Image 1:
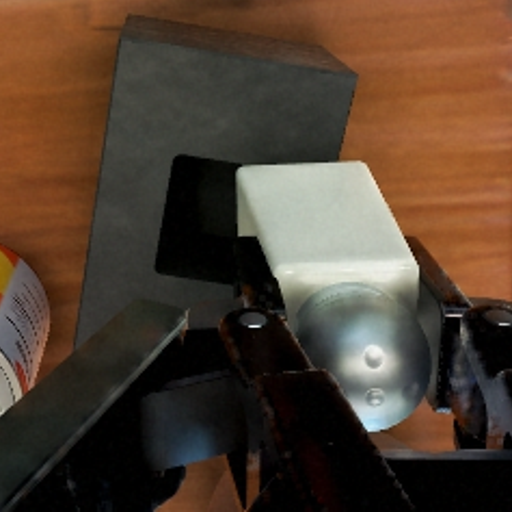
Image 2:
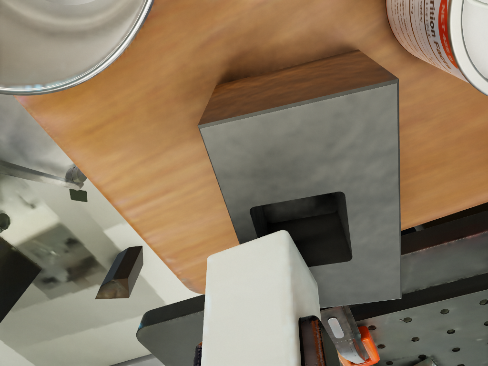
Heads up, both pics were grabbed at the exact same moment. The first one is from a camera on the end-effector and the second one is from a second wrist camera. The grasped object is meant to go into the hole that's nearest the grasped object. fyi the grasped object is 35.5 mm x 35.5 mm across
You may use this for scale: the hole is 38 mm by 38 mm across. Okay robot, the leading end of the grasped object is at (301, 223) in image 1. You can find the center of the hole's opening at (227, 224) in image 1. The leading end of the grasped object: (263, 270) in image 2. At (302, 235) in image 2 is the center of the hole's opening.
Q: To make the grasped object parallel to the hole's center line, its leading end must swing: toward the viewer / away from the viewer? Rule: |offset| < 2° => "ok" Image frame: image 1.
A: ok

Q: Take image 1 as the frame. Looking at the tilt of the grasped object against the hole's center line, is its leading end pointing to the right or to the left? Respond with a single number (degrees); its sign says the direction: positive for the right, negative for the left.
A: 1

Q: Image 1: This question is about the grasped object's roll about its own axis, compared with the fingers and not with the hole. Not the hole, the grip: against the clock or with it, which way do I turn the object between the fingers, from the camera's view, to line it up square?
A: with

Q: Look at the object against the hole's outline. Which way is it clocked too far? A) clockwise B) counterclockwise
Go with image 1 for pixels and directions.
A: B
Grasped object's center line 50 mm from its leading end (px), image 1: (339, 313)
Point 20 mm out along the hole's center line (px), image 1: (233, 254)
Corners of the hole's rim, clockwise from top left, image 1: (173, 153), (304, 173), (277, 292), (152, 273)
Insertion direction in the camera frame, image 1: [0.01, -0.26, 0.97]
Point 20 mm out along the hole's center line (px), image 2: (308, 271)
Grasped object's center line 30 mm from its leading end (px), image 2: (265, 337)
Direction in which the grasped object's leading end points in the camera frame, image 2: [0.03, -0.54, 0.84]
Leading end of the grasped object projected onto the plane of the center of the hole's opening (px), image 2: (263, 254)
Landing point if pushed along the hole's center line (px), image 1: (295, 210)
